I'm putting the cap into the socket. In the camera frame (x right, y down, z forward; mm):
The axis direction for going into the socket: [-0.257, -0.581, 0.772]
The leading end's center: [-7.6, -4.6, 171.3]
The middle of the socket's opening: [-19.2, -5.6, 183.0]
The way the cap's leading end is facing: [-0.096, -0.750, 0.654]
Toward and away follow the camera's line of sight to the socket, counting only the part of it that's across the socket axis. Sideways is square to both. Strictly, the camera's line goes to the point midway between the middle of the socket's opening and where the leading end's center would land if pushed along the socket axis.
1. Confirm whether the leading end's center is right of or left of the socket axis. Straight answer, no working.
Right

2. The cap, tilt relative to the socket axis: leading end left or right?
Right

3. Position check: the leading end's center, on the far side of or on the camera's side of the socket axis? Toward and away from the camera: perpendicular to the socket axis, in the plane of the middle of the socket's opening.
Camera's side

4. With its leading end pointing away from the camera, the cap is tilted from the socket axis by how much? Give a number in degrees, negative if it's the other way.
-10
